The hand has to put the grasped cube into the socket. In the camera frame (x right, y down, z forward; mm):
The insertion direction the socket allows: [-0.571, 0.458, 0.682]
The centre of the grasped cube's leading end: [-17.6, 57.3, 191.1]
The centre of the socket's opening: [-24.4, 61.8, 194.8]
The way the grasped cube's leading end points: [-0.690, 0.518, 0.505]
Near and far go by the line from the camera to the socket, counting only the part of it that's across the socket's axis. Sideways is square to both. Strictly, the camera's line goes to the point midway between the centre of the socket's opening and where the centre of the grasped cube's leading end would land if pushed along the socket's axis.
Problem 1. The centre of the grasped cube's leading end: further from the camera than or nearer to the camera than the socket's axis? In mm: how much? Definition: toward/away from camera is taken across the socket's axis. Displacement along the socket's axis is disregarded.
Further, 2.9 mm
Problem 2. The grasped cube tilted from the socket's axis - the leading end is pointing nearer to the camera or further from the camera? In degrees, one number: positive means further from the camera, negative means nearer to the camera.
-12
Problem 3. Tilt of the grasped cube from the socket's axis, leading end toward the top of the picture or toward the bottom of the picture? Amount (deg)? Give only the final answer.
Down, 2°
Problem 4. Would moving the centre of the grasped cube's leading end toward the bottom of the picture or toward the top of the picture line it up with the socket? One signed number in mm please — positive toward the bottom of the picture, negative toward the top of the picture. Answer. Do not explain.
+0.1
